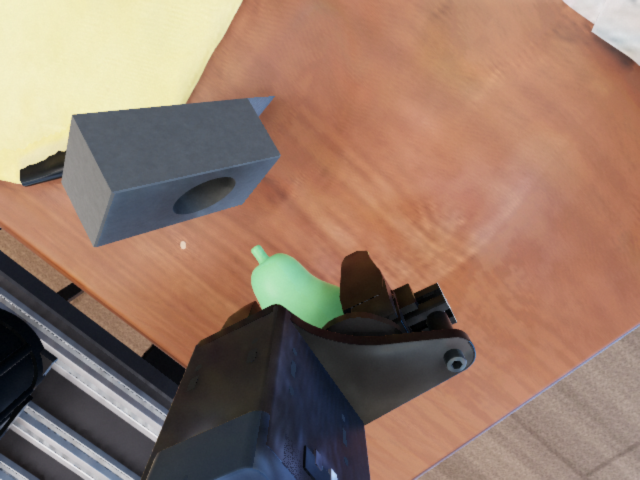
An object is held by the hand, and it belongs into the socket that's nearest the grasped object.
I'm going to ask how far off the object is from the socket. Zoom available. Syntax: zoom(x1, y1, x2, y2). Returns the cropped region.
zoom(80, 140, 340, 400)
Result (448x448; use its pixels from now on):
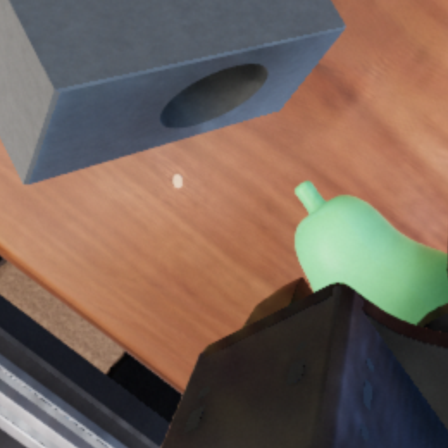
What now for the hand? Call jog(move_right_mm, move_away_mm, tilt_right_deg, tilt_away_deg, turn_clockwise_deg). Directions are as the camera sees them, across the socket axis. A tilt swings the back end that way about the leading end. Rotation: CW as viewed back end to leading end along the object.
jog(-7.5, 1.9, -6, -5, 0)
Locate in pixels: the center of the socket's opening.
(215, 96)
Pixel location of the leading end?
(301, 184)
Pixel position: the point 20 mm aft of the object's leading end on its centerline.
(352, 255)
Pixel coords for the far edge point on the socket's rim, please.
(225, 113)
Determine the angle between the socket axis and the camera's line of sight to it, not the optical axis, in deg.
70
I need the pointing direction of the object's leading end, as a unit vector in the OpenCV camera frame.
[-0.58, -0.81, 0.03]
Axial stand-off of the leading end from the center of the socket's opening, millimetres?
28.4 mm
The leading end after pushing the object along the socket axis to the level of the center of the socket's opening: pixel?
(242, 79)
